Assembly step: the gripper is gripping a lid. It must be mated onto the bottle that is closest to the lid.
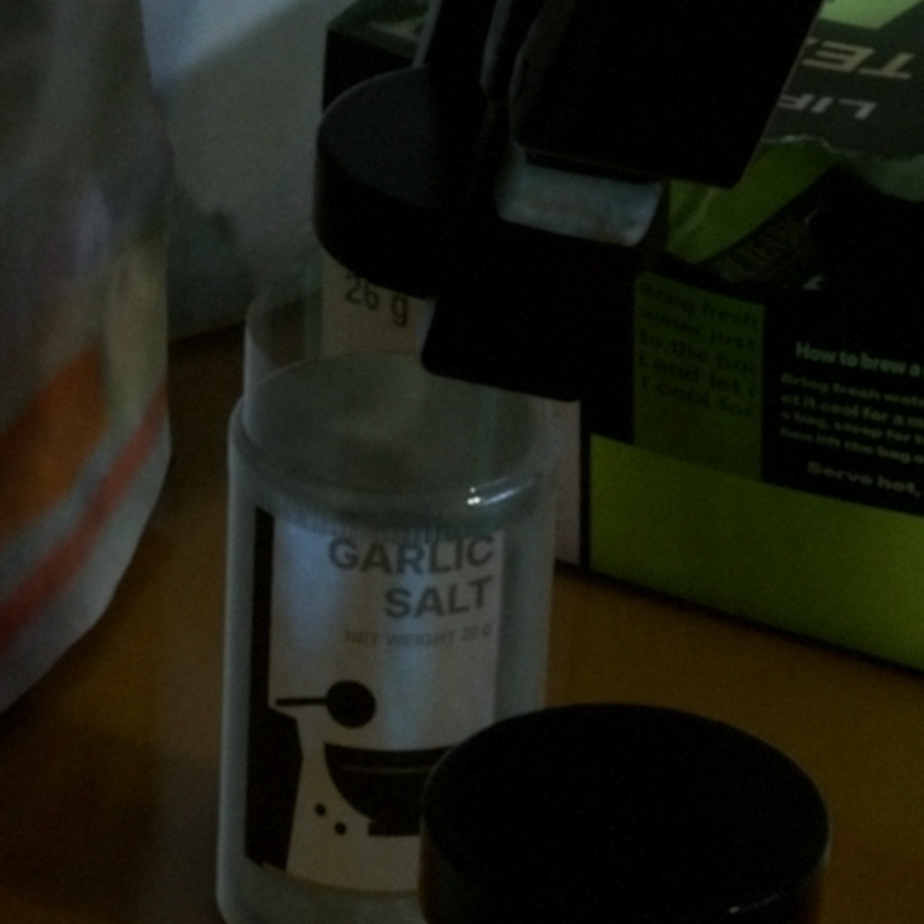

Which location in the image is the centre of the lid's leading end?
(489, 224)
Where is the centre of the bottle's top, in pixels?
(396, 420)
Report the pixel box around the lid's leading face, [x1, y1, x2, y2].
[311, 143, 667, 311]
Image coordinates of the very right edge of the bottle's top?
(562, 429)
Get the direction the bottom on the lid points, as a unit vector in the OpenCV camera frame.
[-0.03, 0.85, 0.52]
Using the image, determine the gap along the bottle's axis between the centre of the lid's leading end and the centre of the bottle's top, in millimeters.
28 mm
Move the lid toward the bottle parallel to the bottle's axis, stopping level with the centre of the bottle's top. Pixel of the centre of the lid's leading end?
(479, 421)
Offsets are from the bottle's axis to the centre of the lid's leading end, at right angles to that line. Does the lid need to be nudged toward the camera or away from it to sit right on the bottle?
Toward it
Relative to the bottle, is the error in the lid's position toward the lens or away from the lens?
Away from the lens
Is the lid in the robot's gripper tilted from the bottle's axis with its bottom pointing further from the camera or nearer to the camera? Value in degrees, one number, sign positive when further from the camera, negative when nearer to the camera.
1
